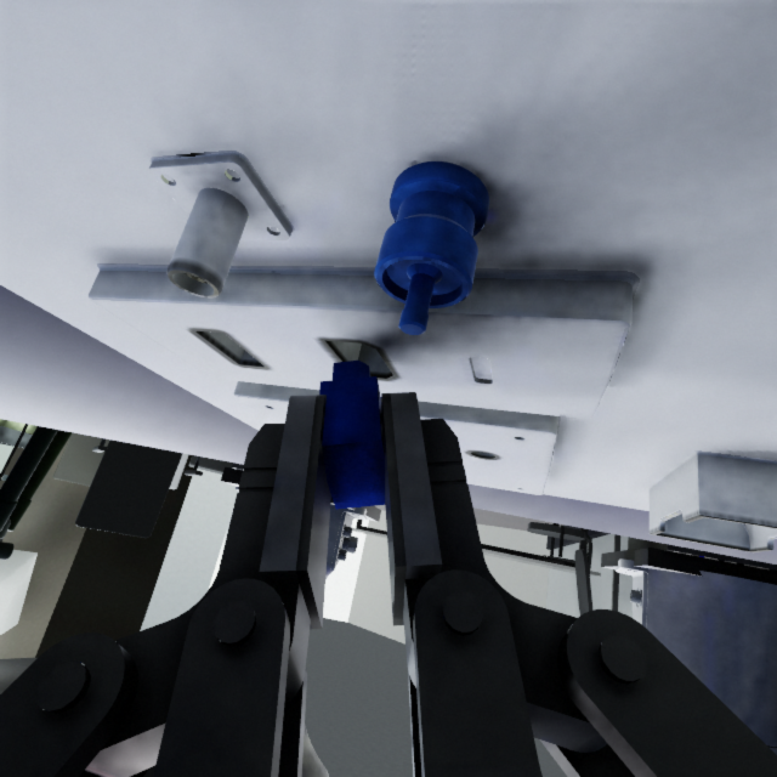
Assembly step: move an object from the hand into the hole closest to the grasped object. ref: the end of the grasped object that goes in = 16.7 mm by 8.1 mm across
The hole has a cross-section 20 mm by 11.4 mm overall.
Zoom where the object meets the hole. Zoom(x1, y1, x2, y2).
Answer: zoom(280, 330, 480, 530)
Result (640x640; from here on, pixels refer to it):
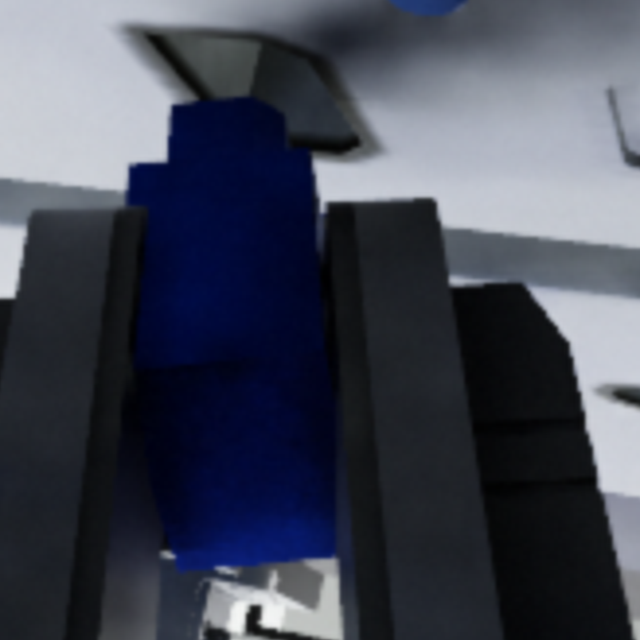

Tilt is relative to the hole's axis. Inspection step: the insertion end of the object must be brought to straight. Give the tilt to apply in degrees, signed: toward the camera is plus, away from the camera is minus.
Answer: 30°

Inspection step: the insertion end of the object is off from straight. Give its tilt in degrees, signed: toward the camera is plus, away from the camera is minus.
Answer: -30°

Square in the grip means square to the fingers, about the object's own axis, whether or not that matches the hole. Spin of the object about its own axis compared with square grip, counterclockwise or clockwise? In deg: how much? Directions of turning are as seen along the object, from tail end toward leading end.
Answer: Counterclockwise, 6°

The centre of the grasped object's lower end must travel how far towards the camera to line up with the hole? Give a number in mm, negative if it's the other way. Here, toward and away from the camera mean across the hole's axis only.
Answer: 0.0

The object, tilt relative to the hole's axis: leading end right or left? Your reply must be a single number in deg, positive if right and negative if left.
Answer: -10

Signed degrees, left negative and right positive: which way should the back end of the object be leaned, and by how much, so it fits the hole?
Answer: -10°

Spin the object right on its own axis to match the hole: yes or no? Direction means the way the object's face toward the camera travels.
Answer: No

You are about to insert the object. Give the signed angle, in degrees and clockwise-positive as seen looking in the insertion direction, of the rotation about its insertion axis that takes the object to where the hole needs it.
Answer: -8°
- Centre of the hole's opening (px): (263,99)
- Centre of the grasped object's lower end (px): (242,183)
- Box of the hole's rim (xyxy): [145, 34, 360, 153]
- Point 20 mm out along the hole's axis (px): (201,356)
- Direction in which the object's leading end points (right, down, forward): [-0.06, -0.68, 0.73]
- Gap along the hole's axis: 6.8 mm
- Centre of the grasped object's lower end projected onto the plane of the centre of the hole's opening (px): (262,99)
